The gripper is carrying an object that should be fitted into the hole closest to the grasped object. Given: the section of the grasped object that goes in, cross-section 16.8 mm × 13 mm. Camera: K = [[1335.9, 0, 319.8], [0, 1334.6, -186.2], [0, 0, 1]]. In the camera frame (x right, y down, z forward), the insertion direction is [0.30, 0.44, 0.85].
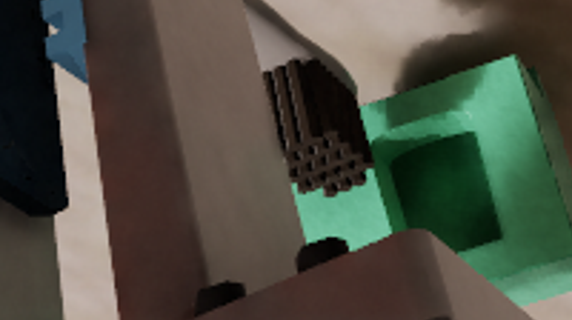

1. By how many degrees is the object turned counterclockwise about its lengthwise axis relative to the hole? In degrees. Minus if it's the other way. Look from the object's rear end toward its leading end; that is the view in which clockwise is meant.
2

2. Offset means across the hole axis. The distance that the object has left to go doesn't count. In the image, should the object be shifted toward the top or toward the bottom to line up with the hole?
Toward the bottom

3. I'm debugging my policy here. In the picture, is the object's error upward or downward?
Upward

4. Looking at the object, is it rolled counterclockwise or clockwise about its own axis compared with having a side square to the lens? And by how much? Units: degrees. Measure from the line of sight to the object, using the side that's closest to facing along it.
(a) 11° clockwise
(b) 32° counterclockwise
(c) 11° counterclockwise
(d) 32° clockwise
d

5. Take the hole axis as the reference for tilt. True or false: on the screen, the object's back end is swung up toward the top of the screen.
True

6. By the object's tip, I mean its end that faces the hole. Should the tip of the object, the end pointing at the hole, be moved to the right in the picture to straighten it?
No

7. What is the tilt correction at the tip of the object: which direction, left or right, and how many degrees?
Left, 7°

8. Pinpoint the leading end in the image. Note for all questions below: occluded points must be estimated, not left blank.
(341, 145)

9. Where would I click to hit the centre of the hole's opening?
(433, 186)

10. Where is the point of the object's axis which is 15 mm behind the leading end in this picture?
(299, 109)

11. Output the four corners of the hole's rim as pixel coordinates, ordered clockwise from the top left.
(364, 137), (467, 103), (507, 237), (398, 271)

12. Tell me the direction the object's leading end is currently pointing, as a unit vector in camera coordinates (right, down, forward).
[0.42, 0.54, 0.73]

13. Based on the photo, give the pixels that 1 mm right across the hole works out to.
6.3

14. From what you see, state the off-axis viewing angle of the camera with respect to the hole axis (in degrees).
17°

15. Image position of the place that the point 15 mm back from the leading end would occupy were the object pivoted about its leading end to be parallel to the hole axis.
(311, 121)

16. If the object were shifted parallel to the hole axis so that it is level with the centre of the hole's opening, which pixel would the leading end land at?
(353, 154)

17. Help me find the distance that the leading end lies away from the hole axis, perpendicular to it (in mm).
14.1 mm
